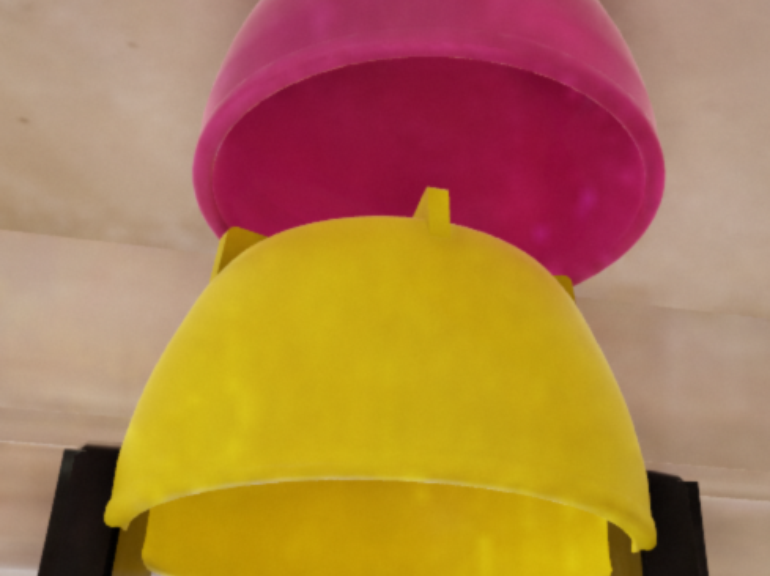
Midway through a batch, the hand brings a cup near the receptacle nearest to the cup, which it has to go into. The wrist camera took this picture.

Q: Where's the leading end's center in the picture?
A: [391, 281]
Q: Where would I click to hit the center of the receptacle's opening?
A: [428, 207]
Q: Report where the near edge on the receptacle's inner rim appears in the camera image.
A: [434, 57]
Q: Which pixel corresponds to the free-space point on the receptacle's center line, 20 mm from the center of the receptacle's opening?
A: [427, 349]
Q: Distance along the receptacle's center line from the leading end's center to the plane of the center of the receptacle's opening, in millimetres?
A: 8.9 mm
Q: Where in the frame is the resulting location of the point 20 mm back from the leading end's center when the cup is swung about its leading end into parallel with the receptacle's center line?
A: [387, 431]
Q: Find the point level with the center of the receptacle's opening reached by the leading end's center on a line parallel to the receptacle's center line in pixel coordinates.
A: [392, 222]
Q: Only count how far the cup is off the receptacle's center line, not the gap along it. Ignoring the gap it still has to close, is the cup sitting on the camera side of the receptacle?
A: No
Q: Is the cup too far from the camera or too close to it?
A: Too far from the camera, by 3.5 mm.
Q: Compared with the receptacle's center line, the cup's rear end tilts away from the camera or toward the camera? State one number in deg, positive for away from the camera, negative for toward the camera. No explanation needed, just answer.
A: 1
